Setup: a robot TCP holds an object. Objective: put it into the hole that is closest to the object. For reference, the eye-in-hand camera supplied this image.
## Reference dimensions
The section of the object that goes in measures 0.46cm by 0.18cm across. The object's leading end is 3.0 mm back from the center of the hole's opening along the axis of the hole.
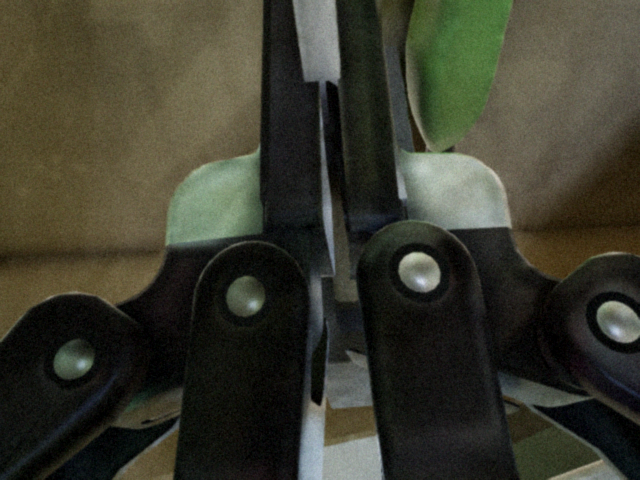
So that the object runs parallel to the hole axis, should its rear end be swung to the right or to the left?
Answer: Left

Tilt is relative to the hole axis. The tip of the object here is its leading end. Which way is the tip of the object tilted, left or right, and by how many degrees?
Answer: Left, 2 degrees

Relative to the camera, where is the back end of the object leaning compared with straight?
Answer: Away from the camera

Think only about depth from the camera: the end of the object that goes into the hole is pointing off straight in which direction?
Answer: Toward the camera

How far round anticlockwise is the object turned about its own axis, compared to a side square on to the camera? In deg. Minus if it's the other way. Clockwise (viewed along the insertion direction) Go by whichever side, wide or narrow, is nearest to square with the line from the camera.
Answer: -6

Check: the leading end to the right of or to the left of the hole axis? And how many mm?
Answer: 0.6 mm left

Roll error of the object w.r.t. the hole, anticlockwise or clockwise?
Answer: Clockwise

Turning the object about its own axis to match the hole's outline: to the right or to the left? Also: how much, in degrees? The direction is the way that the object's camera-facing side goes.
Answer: 5° right

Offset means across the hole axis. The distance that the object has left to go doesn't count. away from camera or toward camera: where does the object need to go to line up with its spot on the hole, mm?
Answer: toward camera, 3.5 mm
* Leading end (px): (347, 299)
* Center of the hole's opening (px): (354, 319)
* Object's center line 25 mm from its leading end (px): (339, 223)
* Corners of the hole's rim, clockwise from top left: (334, 309), (372, 306), (374, 329), (335, 333)
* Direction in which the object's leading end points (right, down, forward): [0.09, 0.59, 0.80]
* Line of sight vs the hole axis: 21°
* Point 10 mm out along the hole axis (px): (350, 301)
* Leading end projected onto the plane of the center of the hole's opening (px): (348, 304)
